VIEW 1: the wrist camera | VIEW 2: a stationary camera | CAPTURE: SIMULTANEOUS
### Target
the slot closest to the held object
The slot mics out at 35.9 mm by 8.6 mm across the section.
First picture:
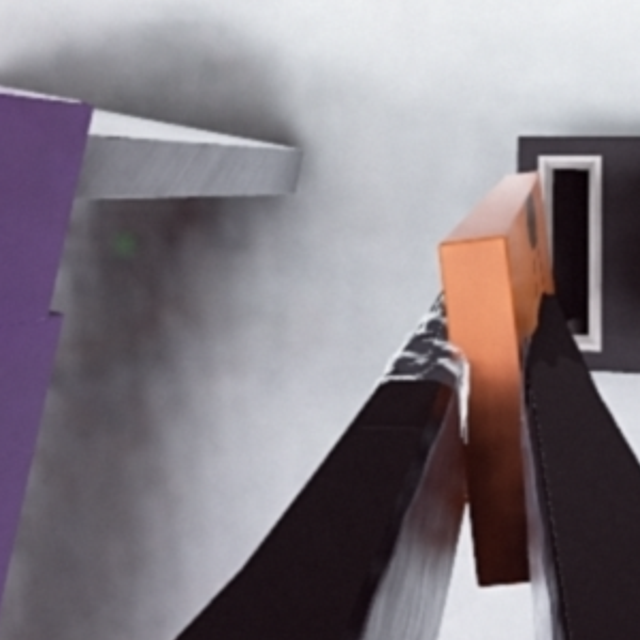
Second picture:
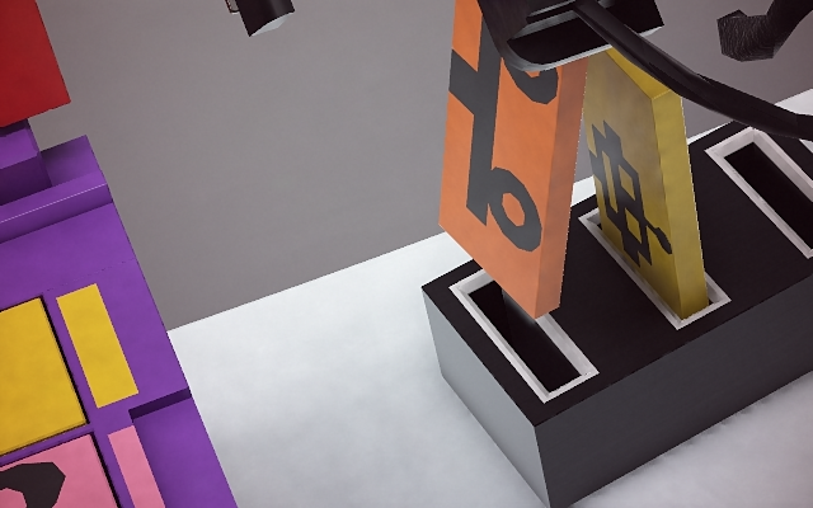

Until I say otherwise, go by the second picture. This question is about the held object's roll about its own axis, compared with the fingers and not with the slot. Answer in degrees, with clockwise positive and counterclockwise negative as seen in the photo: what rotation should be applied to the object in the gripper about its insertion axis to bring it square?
+8°
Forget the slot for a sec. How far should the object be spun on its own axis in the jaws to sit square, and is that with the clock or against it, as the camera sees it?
8 degrees with the clock
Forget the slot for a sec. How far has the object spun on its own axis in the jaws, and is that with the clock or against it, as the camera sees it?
8 degrees against the clock
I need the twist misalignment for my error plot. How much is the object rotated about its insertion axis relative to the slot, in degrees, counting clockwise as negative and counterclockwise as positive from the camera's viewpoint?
7°
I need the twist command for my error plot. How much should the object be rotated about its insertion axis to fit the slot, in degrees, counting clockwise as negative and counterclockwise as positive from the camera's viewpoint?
-7°
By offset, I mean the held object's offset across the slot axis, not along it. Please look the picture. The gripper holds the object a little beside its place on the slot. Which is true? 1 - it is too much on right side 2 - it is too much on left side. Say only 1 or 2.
2
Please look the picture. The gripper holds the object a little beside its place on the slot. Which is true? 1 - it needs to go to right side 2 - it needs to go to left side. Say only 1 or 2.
1
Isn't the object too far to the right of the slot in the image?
No
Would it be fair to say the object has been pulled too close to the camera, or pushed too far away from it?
pulled
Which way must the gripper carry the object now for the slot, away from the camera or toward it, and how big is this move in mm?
Away from the camera, 1.2 mm.
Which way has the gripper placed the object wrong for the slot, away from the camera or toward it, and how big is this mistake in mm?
Toward the camera, 1.2 mm.
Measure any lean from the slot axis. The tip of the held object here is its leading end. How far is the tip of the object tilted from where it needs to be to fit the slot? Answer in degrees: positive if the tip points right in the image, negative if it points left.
-12°
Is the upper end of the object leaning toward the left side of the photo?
No
